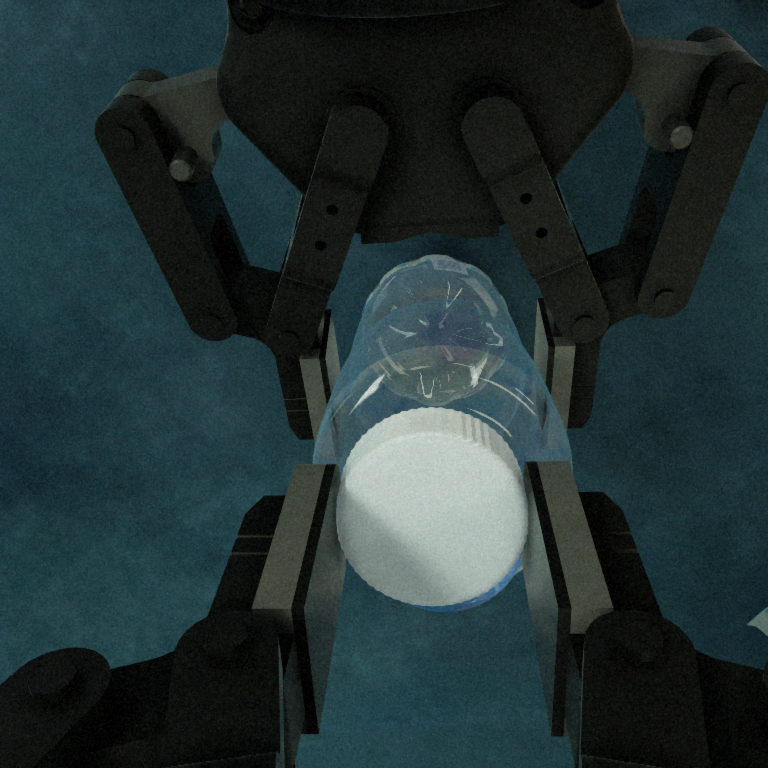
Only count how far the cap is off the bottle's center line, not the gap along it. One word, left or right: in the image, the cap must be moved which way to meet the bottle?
right
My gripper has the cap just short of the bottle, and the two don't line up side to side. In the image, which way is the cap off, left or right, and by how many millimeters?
Left, 2.0 mm
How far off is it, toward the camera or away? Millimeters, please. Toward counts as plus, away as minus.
+11.4 mm
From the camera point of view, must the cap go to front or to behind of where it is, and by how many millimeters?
To behind, 11.4 mm
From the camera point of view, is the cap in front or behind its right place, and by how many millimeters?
In front, 11.4 mm
